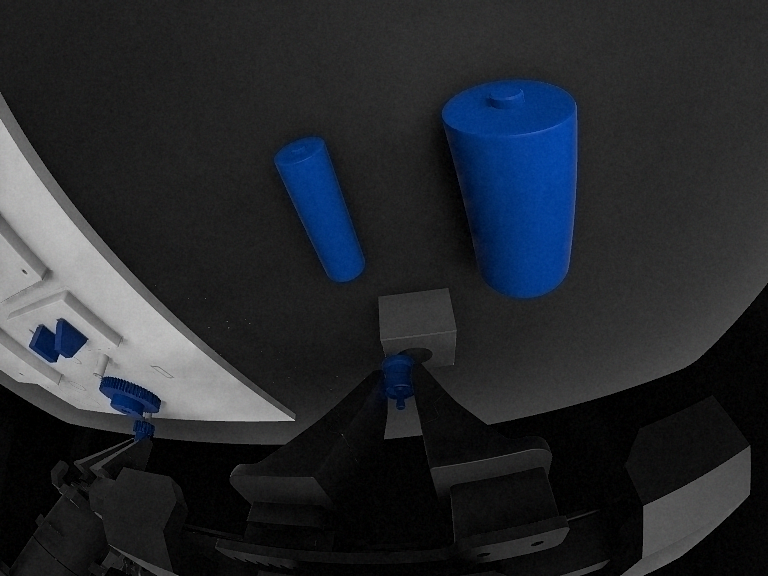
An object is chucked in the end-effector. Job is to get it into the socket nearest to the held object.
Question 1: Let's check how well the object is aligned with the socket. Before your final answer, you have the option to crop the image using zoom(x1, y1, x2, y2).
zoom(340, 310, 460, 430)
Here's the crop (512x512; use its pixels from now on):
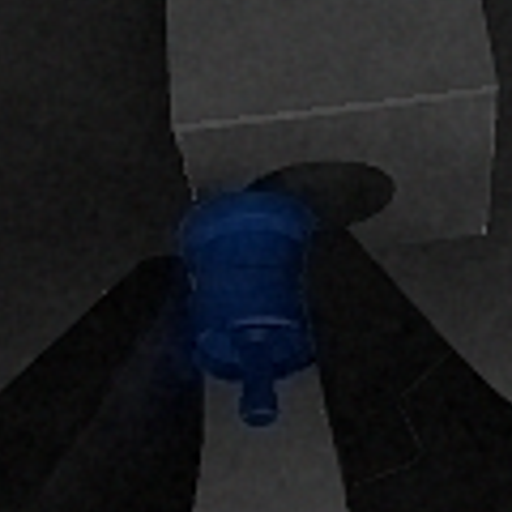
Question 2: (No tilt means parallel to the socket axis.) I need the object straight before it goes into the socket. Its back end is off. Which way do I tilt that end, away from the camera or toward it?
Away from the camera.
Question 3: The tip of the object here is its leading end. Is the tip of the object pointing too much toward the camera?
No
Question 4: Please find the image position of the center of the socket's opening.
[317, 197]
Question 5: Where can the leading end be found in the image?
[248, 227]
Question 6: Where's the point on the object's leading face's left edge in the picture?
[178, 233]
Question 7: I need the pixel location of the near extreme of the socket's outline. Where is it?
[315, 160]
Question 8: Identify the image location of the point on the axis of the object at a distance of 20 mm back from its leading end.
[258, 398]
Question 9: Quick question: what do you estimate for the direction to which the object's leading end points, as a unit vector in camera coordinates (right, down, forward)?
[-0.03, -0.69, 0.73]
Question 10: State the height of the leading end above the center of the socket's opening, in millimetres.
4 mm
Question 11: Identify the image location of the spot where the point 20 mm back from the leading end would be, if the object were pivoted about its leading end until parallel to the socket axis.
[261, 409]
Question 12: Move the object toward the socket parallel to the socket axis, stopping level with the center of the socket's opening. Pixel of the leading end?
[245, 197]
